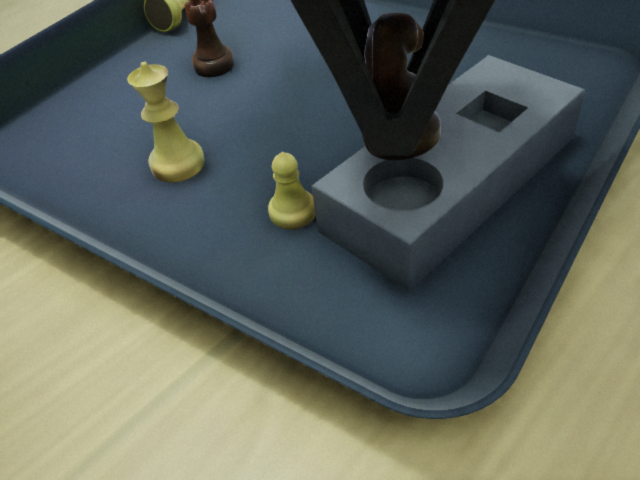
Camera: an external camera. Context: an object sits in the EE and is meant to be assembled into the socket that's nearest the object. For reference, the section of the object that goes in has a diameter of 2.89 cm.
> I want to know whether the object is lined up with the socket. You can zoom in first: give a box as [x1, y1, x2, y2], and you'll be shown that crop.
[270, 0, 610, 340]
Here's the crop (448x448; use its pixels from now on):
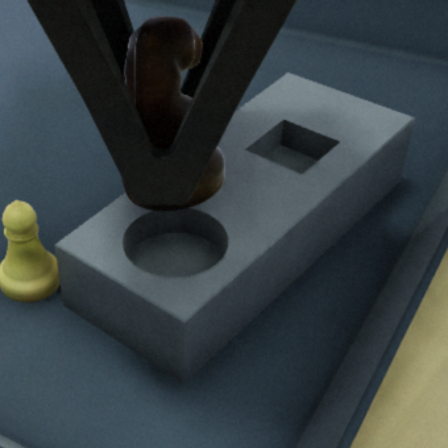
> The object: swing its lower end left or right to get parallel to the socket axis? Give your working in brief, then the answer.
Lower end at [174, 183]
30 mm back along its center line: [159, 86]
If it were straight, that would be at [174, 90]
The difference has a component of 15.2 px left
At about 3.91 px/mm, that's 15.2 / 3.91 = 3.9 mm
Its top leans asin(3.9 / 30) = 7° that way, so its lower end points right
So: left
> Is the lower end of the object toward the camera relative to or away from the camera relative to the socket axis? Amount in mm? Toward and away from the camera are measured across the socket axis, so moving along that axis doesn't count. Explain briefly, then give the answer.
Lower end at [174, 183], socket at [175, 240]
Gap along the axis ≈ 18.8 mm
Pushed straight in, it lands at [174, 234]
Its miss has a component of 6.4 px away from the camera
Scale that way ≈ 2.22 px/mm
Offset = 6.4 / 2.22 = 2.9 mm
So: away, 2.9 mm
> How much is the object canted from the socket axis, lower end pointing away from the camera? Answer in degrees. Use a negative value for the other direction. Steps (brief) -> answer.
If it were straight, the object would be seen about 52° from end-on
It's seen about 58° from end-on
Its top leans 58 - 52 = 6° away from the camera, so its lower end points toward the camera
So: -6
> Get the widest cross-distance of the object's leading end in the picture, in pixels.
101 px
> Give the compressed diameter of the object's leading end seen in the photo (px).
53 px
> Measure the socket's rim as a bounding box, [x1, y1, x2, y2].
[122, 207, 228, 277]
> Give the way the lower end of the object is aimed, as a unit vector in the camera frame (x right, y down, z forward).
[0.22, 0.74, 0.64]
